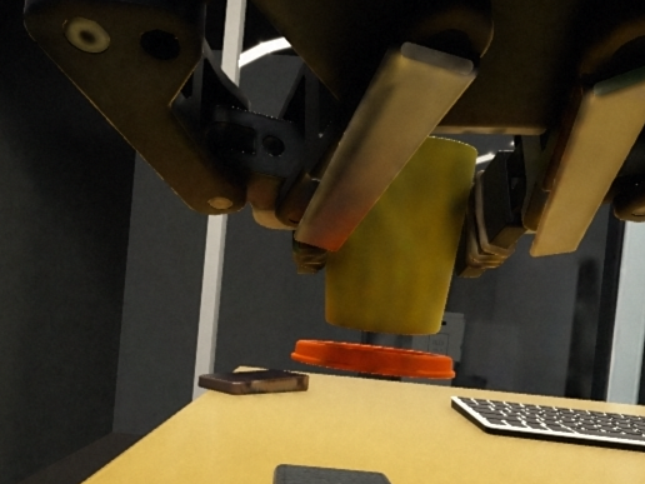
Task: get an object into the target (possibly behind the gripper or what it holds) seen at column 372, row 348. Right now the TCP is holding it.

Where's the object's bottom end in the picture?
[381, 326]

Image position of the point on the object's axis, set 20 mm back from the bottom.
[387, 263]

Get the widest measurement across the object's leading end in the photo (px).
115

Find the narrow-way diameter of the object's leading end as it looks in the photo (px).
13

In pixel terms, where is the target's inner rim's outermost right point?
[436, 355]

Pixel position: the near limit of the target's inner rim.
[372, 351]

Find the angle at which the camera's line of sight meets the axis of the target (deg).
88

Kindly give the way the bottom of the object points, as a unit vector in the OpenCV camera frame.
[-0.08, 0.99, 0.15]

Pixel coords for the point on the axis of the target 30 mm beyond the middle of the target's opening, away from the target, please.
[382, 256]

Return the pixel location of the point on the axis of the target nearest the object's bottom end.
[375, 325]

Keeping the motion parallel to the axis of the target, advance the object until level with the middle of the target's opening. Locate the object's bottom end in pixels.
[378, 349]

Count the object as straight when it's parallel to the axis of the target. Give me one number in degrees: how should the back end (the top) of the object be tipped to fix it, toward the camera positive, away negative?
-7°

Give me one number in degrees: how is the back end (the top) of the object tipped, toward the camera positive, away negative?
+7°
